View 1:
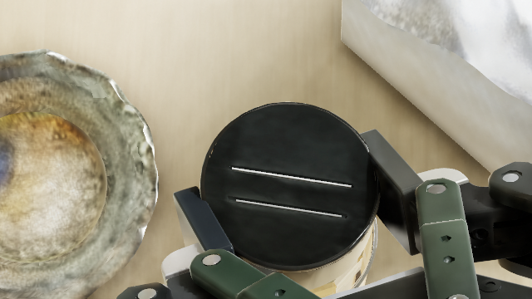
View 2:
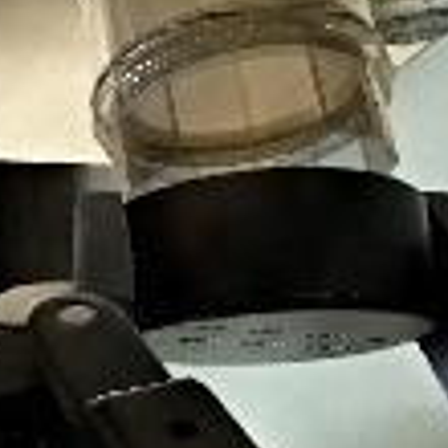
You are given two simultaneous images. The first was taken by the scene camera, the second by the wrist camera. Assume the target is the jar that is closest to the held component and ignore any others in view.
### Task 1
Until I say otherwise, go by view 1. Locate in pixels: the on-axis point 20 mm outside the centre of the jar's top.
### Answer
[293, 205]
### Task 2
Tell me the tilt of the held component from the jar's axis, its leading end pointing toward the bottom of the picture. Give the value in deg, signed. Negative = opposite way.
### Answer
6
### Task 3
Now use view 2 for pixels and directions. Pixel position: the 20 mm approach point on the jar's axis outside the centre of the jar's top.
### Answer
[286, 313]
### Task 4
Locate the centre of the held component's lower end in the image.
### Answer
[267, 217]
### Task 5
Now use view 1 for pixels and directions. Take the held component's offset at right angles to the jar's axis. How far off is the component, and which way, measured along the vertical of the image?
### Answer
3.3 mm toward the top
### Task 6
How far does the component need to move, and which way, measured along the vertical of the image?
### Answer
3.3 mm toward the bottom
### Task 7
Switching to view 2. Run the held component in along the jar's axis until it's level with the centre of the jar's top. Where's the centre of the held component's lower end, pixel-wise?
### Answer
[263, 197]
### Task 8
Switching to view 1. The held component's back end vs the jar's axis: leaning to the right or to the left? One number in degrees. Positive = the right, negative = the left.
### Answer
4
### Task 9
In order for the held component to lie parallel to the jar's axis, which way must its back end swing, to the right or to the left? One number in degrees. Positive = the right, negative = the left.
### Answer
-4
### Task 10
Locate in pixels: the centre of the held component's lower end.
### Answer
[286, 208]
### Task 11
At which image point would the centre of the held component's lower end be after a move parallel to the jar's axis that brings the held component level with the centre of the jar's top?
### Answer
[286, 211]
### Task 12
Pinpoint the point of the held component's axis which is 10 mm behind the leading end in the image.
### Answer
[288, 196]
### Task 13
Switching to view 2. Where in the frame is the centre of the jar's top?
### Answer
[262, 188]
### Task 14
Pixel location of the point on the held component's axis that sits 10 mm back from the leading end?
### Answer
[272, 279]
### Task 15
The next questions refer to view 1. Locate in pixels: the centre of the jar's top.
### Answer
[293, 222]
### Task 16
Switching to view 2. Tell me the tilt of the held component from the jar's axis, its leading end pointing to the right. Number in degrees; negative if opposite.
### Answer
7
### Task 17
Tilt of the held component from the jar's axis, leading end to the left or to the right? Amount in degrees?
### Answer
Right, 7°
